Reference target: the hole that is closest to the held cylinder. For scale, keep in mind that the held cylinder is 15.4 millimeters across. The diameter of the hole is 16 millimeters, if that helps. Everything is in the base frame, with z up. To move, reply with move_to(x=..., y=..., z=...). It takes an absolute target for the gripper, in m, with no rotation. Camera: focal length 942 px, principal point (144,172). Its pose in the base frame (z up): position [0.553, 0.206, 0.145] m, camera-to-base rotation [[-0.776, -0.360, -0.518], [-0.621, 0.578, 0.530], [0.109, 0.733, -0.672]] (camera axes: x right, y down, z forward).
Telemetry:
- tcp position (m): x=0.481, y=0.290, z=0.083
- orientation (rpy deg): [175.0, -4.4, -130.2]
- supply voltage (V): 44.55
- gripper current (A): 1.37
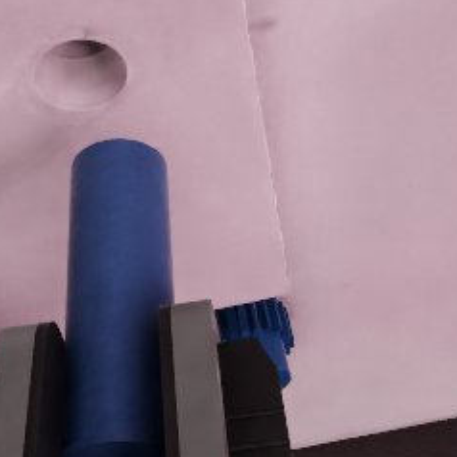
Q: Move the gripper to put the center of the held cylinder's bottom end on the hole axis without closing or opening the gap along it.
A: move_to(x=0.484, y=0.293, z=0.083)

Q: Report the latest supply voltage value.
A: 44.55 V
